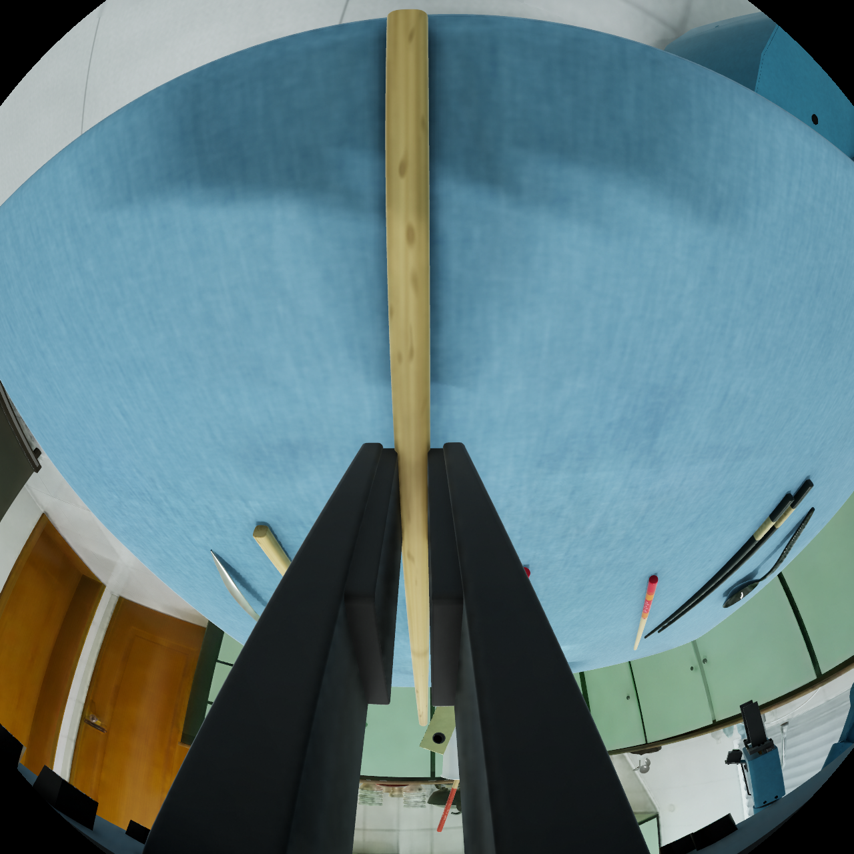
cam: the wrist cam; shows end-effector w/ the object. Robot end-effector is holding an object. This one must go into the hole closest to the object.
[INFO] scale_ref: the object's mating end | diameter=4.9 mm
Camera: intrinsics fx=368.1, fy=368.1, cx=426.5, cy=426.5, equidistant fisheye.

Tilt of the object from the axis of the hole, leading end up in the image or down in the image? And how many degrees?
16 degrees down

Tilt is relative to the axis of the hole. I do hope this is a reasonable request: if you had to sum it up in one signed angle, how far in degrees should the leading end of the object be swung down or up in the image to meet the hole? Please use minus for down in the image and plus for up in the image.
+16°

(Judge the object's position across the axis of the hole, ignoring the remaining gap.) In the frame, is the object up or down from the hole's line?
It's up from the line in the frame.

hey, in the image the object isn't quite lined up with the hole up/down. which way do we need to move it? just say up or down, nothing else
down

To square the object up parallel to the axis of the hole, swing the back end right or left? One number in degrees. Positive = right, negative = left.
0
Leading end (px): x=423, y=723
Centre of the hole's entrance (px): x=438, y=738
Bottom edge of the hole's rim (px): x=439, y=742
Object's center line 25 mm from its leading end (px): x=422, y=704
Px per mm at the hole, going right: 1.9
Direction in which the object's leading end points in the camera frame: [0.01, 0.91, 0.42]
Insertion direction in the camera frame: [0.00, 0.76, 0.65]
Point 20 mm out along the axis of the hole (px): x=440, y=737

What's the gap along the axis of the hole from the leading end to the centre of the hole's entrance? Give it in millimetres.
Unclear when looking along the axis: roughly 26 to 49 mm. A side view would help.
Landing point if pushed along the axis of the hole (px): x=423, y=726
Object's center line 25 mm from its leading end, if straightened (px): x=422, y=719
